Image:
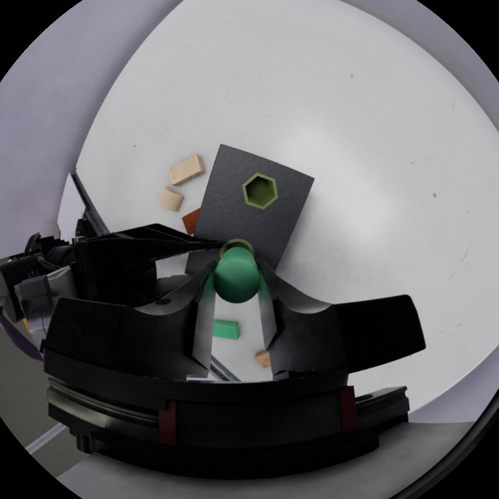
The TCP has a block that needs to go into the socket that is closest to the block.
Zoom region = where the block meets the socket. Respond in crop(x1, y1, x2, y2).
crop(170, 190, 320, 340)
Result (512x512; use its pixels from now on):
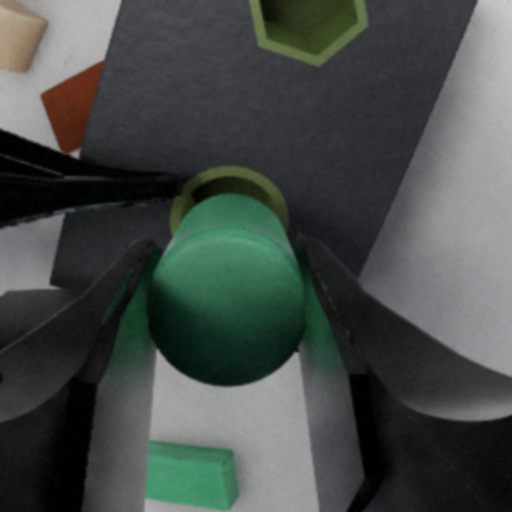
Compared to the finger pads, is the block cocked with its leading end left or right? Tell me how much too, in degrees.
0°
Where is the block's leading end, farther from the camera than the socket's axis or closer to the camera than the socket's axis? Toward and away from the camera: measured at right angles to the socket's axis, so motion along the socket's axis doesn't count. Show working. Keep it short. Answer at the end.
Leading end at (230,250), socket at (229,222)
Gap along the axis ≈ 33.7 mm
Pushed straight in, it lands at (230,199)
Its miss has a component of 23.3 px closer to the camera
Scale that way ≈ 2.91 px/mm
Offset = 23.3 / 2.91 = 8.0 mm
Final answer: closer
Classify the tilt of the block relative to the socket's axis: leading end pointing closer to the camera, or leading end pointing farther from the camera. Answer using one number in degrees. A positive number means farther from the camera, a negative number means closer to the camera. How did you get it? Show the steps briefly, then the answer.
Leading end at (230,250)
50 mm back along its center line: (227,295)
If it were straight, that would be at (230,363)
The difference has a component of 61.2 px closer to the camera
At about 4.09 px/mm, that's 61.2 / 4.09 = 15.0 mm
Its rear end leans asin(15.0 / 50) = 17° that way, so its leading end points farther from the camera
Final answer: 17
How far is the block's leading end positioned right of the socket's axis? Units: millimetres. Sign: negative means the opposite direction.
0.4
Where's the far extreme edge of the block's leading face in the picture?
(230,305)
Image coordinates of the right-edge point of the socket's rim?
(279,222)
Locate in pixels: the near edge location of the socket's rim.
(229,176)
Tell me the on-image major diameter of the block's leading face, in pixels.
112 px
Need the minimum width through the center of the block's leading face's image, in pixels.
111 px
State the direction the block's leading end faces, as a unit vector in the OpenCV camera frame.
[-0.05, -0.11, 0.99]
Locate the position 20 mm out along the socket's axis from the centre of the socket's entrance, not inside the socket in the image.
(229,252)
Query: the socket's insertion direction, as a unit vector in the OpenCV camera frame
[-0.05, -0.41, 0.91]
